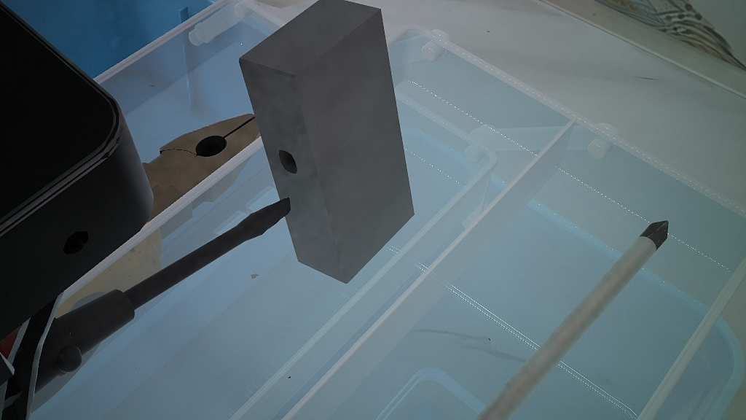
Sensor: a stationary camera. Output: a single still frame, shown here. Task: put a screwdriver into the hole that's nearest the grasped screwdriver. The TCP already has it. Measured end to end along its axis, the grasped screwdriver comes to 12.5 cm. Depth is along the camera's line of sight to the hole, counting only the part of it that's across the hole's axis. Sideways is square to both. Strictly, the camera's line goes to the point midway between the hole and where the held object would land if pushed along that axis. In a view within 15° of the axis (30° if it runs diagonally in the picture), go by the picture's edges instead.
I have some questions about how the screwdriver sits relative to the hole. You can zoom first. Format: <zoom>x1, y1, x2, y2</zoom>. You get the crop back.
<zoom>170, 120, 350, 300</zoom>
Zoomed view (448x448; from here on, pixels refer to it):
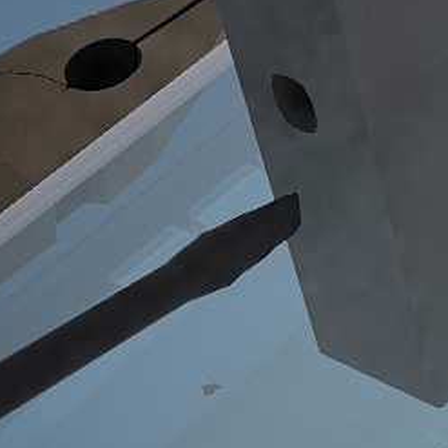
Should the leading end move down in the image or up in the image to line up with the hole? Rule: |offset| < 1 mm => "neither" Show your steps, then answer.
Leading end at (298, 209), hole at (294, 103)
Gap along the axis ≈ 4.7 mm
Pushed straight in, it lands at (329, 181)
Its miss has a component of 81.0 px down in the image
Scale that way ≈ 10.21 px/mm
Offset = 81.0 / 10.21 = 7.9 mm
So: up
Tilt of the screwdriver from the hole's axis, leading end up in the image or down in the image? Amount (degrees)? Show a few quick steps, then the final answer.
Leading end at (298, 209)
30 mm back along its center line: (60, 353)
If it were straight, that would be at (82, 404)
The difference has a component of 52.4 px up in the image
At about 11.11 px/mm, that's 52.4 / 11.11 = 4.7 mm
Its back end leans asin(4.7 / 30) = 9° that way, so its leading end points down in the image
So: down, 9°
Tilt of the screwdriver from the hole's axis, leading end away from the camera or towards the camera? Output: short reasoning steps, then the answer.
If it were straight, the screwdriver would be seen about 62° from end-on
It's seen about 56° from end-on
Its back end leans 62 - 56 = 6° towards the camera, so its leading end points away from the camera
So: away
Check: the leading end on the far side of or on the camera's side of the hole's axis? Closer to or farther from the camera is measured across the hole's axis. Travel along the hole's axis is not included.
far side
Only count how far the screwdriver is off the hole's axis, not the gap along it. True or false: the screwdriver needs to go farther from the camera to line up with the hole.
False
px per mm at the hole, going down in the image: 10.3
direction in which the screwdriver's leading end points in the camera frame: [0.65, -0.43, 0.62]
